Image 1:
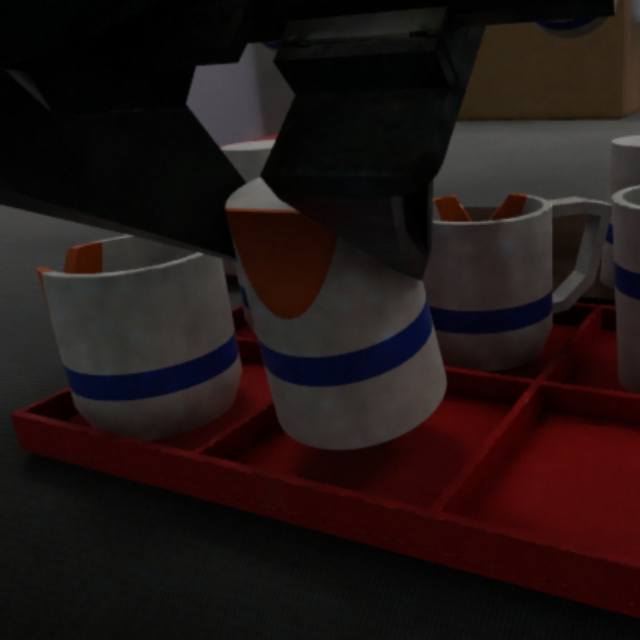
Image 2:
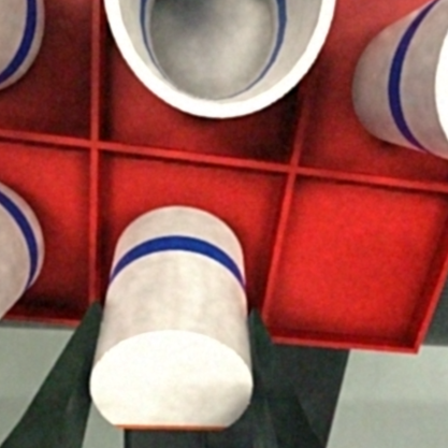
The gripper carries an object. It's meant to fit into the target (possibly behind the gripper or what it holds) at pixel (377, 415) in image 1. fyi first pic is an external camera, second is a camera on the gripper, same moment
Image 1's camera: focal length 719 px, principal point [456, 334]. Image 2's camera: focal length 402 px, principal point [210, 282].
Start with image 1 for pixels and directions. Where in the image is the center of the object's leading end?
[362, 392]
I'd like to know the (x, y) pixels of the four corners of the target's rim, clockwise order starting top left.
[197, 453], [343, 354], [533, 382], [428, 509]
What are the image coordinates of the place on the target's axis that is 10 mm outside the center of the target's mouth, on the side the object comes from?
[373, 386]
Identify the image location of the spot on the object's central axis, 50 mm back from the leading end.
[325, 244]
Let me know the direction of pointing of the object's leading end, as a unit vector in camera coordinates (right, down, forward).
[0.13, 0.84, 0.53]
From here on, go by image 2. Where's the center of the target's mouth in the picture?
[185, 251]
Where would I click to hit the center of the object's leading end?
[179, 265]
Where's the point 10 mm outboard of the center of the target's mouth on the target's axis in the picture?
[185, 259]
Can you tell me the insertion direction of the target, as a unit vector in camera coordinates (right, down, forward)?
[-0.05, -0.39, 0.92]
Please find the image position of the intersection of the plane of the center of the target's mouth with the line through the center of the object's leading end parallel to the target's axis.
[179, 258]
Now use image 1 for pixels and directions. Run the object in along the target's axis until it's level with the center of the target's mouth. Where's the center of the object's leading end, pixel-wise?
[365, 419]
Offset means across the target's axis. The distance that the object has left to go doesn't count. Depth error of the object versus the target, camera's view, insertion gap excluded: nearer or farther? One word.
nearer
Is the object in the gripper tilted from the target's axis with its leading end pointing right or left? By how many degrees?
Right, 6 degrees
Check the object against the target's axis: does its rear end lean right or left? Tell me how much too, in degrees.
Left, 6 degrees
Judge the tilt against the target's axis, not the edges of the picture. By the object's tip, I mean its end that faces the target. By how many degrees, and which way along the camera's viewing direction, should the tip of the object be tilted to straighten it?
10° toward the camera
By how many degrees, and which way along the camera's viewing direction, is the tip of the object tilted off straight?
10° away from the camera
